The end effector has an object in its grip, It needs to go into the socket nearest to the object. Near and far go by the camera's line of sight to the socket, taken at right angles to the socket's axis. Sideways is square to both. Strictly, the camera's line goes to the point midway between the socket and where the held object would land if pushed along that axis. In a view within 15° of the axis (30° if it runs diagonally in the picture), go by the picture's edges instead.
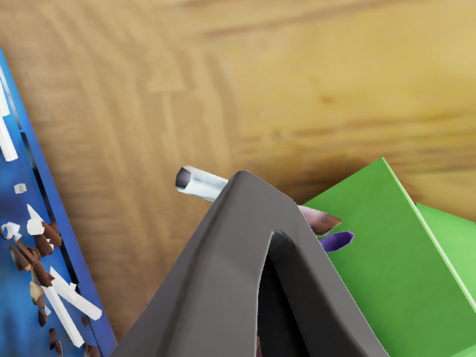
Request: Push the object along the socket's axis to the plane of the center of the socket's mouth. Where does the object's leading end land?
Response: x=338, y=235
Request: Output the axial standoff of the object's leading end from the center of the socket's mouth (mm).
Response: 3 mm
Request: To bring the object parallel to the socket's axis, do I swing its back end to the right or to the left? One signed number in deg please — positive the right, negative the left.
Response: 19
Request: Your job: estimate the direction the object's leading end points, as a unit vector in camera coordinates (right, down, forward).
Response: [0.74, 0.27, 0.62]
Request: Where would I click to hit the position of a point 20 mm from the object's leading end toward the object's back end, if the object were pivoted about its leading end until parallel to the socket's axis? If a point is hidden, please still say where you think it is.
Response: x=287, y=176
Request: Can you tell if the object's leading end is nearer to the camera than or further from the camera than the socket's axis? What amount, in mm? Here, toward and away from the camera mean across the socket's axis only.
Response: Further, 1 mm
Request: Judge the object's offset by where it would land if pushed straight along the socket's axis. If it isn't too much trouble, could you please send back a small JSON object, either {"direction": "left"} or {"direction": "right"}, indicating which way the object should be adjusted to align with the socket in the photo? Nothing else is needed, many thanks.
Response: {"direction": "left"}
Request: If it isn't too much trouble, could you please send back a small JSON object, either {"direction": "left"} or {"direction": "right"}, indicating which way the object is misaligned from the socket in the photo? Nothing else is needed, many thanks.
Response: {"direction": "right"}
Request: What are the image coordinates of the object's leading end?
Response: x=333, y=229
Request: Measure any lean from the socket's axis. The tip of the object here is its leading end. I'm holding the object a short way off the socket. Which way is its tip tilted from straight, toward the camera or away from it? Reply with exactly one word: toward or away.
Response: away
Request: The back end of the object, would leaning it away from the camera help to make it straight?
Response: Yes
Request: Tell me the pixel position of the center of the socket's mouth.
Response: x=334, y=242
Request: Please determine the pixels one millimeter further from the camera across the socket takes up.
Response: 3.3
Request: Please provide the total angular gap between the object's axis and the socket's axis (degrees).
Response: 21°
